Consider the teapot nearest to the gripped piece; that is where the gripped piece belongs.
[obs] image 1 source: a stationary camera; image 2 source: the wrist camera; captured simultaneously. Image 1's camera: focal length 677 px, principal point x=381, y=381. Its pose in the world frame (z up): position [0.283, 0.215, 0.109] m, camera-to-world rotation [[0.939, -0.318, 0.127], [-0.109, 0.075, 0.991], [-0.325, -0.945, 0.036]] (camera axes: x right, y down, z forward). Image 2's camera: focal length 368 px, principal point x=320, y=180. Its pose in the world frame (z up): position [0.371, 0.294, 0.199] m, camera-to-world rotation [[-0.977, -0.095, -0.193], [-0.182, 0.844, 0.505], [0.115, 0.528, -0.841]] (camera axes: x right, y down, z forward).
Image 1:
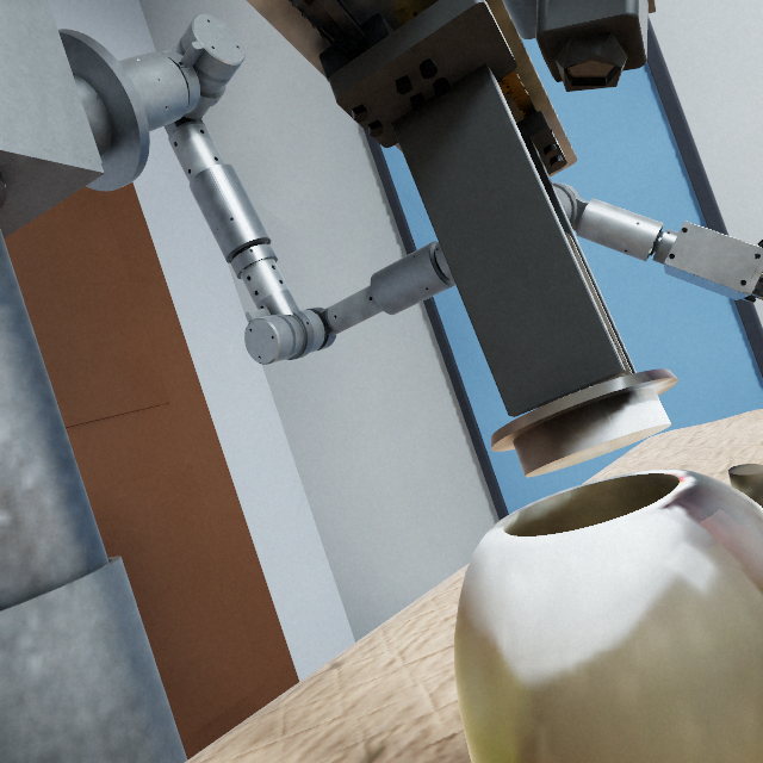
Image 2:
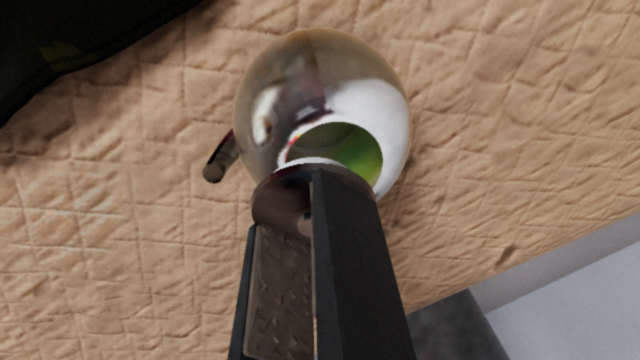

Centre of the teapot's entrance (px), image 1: x=587, y=503
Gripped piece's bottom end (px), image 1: x=596, y=451
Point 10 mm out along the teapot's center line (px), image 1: x=572, y=460
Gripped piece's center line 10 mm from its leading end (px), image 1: x=579, y=412
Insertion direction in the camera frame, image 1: [0.33, 0.95, -0.04]
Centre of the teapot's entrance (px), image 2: x=334, y=167
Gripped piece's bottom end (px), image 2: x=312, y=191
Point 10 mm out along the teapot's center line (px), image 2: x=338, y=181
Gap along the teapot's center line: 9.0 mm
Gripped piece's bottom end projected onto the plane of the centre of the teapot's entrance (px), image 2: x=310, y=179
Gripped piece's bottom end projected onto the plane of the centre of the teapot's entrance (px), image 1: x=609, y=488

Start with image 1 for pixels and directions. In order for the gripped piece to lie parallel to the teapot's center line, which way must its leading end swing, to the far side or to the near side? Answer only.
Far side

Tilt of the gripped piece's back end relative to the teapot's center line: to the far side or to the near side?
Far side

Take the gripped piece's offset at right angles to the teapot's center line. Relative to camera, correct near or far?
Near

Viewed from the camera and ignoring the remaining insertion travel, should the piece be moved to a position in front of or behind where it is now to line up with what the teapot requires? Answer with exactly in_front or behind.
in_front

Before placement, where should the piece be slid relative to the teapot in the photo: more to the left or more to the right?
It should be slid more to the left.

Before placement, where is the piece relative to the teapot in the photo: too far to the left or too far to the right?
It's too far to the right.

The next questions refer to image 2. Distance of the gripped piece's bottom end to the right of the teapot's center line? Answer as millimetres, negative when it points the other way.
-10.3

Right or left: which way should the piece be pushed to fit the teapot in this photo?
It should be pushed to the right.
